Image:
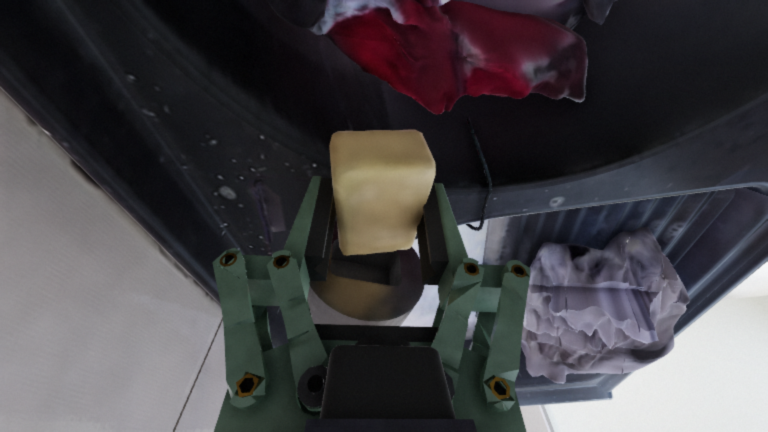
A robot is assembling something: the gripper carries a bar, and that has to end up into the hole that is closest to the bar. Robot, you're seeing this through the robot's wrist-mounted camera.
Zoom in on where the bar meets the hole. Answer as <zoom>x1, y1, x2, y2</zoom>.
<zoom>290, 50, 560, 320</zoom>
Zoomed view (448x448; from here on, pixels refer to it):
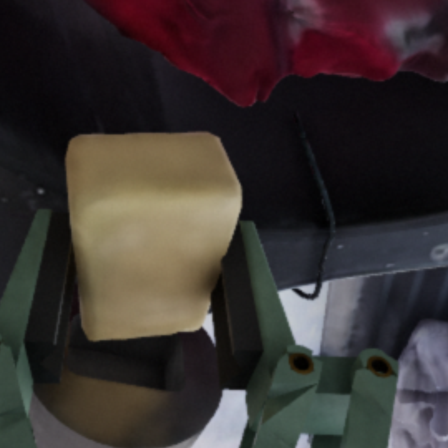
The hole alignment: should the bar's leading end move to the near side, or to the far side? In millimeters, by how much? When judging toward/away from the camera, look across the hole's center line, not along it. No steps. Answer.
near side, 9.1 mm
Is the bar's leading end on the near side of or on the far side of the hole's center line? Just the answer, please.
far side
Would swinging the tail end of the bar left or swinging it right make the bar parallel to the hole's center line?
right
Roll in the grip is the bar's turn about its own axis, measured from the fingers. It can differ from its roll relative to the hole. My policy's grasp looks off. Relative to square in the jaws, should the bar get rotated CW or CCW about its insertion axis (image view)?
CW
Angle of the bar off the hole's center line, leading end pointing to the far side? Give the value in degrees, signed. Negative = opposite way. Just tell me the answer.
14.3
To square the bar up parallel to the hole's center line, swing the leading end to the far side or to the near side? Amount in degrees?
near side, 14.3°
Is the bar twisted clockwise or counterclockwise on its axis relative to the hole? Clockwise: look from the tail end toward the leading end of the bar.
counterclockwise
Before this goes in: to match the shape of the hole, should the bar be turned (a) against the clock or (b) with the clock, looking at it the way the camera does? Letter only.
b
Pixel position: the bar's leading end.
(139, 308)
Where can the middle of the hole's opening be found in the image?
(128, 350)
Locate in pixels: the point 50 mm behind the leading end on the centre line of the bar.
(149, 218)
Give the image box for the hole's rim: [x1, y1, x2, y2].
[64, 310, 186, 394]
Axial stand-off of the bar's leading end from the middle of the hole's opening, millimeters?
15.3 mm
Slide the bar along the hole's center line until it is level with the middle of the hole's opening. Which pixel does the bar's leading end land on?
(129, 333)
